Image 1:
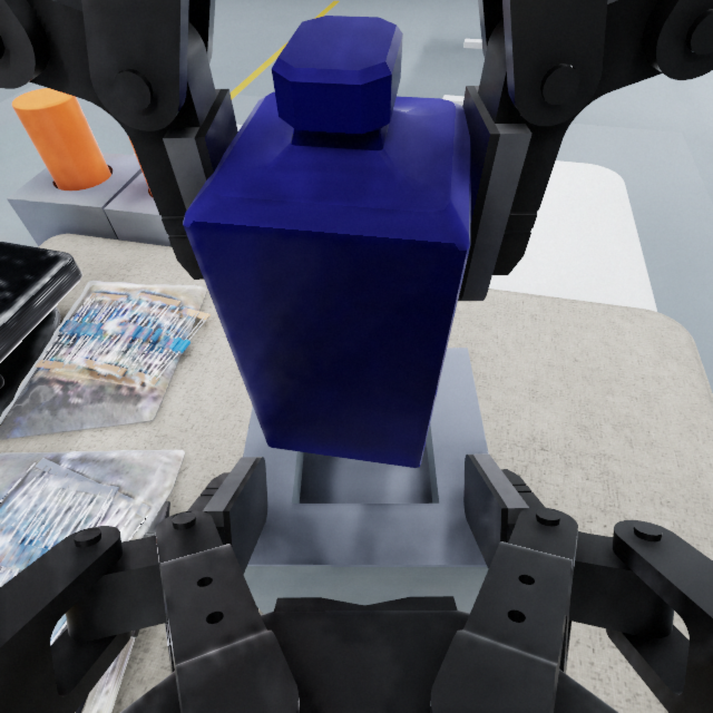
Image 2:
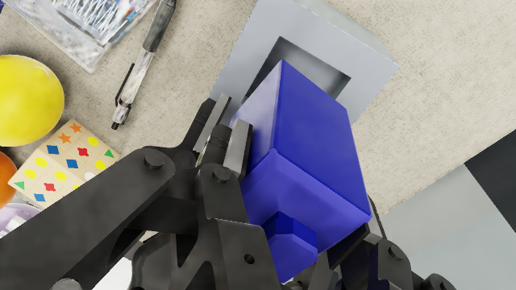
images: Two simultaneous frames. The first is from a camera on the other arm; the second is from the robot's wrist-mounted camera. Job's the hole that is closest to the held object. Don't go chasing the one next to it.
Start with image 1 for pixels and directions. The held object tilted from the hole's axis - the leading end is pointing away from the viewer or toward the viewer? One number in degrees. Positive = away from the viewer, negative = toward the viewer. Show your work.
Leading end at (354, 394)
50 mm back along its center line: (349, 273)
If it were straight, that would be at (349, 266)
The difference has a component of 6.9 px toward the viewer
At about 2.8 px/mm, that's 6.9 / 2.8 = 2.5 mm
Its back end leans asin(2.5 / 50) = 3° that way, so its leading end points away from the viewer
Final answer: 3

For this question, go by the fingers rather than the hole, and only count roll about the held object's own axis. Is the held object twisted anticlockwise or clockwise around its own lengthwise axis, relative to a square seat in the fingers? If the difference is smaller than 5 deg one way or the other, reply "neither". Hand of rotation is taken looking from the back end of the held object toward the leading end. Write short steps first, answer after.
Across its leading end, its midline runs from (285, 385) to (425, 403)
Square in the fingers, that would run from (283, 395) to (425, 392)
So it's rolled about 10° clockwise
Final answer: clockwise

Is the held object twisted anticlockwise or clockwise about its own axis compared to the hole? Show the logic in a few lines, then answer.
Across its leading end, its midline runs from (285, 385) to (425, 403)
Matched to the hole, that would run from (284, 394) to (425, 393)
So it's rolled about 9° clockwise
Final answer: clockwise

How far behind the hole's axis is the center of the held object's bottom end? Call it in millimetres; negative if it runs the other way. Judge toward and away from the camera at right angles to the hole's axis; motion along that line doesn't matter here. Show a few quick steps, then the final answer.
Image 1: leading end at (354, 394), hole at (364, 438)
Image 2: leading end at (287, 113), hole at (293, 91)
Let g be the gap along the axis, d the offset away from image 1's camera, and s the offset to the right in image 1
s ≈ -3.1 mm
In image 1 it looks 13.8 mm out along the axis: 0.5 g + 0.87 d + 0.02 s = 13.8
In image 2 it looks 11.8 mm out along the axis: 0.39 g - 0.78 d + 0.48 s = 11.8
Solving: g = 30.7 mm, d = -1.7 mm
Final answer: -1.7

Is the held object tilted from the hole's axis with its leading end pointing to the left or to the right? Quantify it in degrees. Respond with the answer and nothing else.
0 deg

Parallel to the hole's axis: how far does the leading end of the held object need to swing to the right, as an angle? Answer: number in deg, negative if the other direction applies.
0
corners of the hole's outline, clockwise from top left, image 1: (303, 385), (426, 384), (440, 504), (290, 504)
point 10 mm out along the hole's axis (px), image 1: (364, 424)
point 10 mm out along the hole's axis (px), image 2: (294, 98)
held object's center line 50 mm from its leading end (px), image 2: (285, 172)
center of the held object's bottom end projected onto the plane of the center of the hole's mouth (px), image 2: (288, 91)
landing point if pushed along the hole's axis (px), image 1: (356, 443)
